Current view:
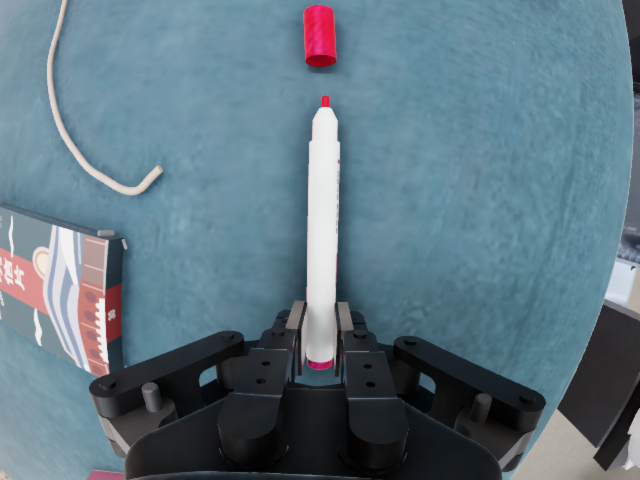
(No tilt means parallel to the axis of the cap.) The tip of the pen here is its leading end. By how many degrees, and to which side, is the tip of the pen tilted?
3° to the right

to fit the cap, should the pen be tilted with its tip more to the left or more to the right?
left

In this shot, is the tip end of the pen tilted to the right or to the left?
It's tilted to the right.

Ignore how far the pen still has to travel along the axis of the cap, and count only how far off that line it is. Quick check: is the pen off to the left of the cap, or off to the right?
It's off to the right.

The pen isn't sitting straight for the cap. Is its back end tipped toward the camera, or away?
Toward

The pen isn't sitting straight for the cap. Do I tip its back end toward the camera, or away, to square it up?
Away

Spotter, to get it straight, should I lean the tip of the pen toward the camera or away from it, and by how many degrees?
Toward the camera, 2°
